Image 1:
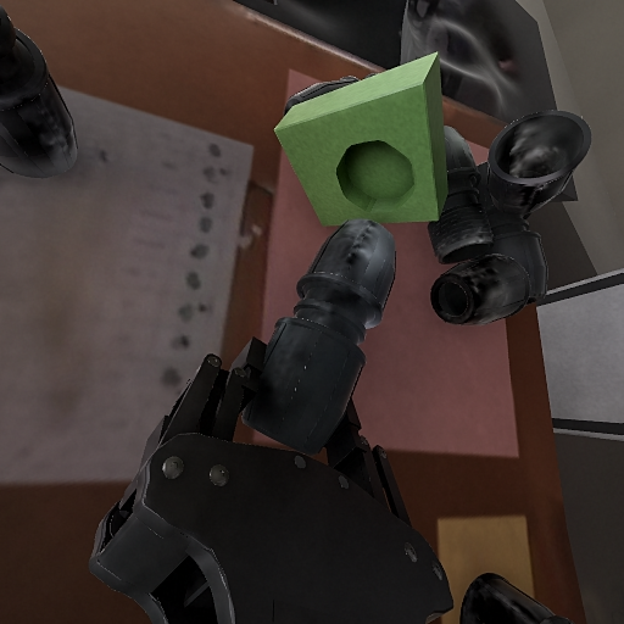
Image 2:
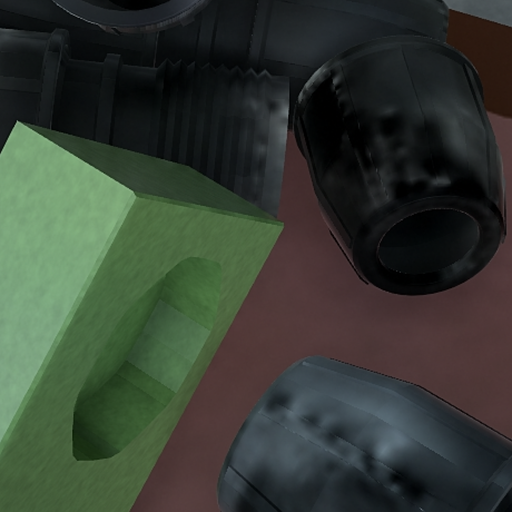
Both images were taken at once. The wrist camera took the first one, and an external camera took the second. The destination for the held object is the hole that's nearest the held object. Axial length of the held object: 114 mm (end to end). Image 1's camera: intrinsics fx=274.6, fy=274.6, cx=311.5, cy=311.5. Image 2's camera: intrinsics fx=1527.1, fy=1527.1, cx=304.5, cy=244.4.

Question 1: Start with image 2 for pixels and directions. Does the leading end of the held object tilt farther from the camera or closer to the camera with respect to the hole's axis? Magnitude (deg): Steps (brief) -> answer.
Leading end at (267, 431)
20 mm back along its center line: (355, 487)
If it were straight, that would be at (355, 488)
The difference has a component of 0.1 px closer to the camera
At about 1.16 px/mm, that's 0.1 / 1.16 = 0.1 mm
Its tail end leans asin(0.1 / 20) = 0° that way
So: 0°

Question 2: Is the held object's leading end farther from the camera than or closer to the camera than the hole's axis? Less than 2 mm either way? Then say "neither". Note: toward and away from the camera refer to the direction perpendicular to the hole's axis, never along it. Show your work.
Image 2: leading end at (267, 431), hole at (149, 360)
Image 1: leading end at (366, 240), hole at (373, 181)
Let g be the gap along the axis, d the offset away from image 2's camera, and s the offset downward in image 2
s ≈ -0.8 mm
In image 2 it looks 25.8 mm out along the axis: 0.93 g + 0.36 d = 25.8
In image 1 it looks 28.9 mm out along the axis: 0.64 g + 0.7 d + 0.32 s = 28.9
Solving: g = 18.0 mm, d = 25.2 mm
So: Farther
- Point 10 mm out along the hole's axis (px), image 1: (367, 193)
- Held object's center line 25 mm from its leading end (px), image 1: (351, 273)
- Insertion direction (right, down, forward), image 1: [0.41, -0.83, 0.38]
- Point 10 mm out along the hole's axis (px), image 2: (194, 389)
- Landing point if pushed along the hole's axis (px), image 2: (192, 382)
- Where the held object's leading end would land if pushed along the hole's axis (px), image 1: (376, 219)
